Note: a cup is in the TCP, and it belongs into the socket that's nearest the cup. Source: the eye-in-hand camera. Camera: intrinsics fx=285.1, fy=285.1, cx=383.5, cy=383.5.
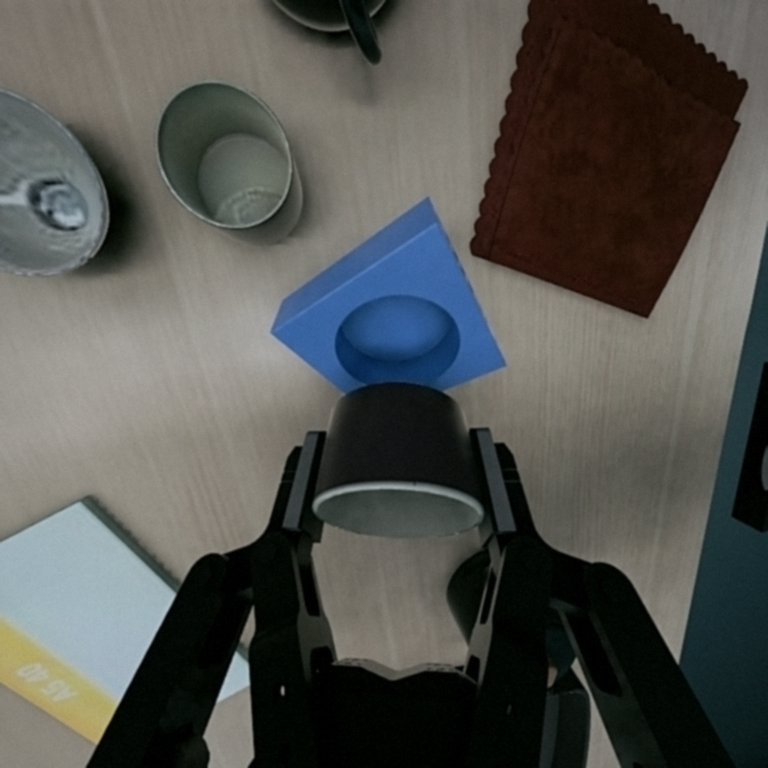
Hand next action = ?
Tilt the cup's rear end 3° right, pivoting on its leading end. Shift the cup 1.9 mm right and 9.0 mm toward the camera. Then slide it straight in.
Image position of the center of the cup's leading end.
(397, 420)
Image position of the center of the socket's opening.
(397, 350)
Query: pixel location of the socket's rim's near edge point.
(394, 294)
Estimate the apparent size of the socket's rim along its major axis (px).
126 px
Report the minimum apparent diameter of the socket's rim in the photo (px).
94 px
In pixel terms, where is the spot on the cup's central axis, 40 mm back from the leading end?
(395, 517)
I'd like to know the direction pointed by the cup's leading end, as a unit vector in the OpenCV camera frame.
[0.05, -0.76, 0.65]
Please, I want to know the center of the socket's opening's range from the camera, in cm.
14.2 cm
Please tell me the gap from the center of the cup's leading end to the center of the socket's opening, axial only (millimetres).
35.4 mm
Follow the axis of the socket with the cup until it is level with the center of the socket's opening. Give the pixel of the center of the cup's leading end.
(394, 363)
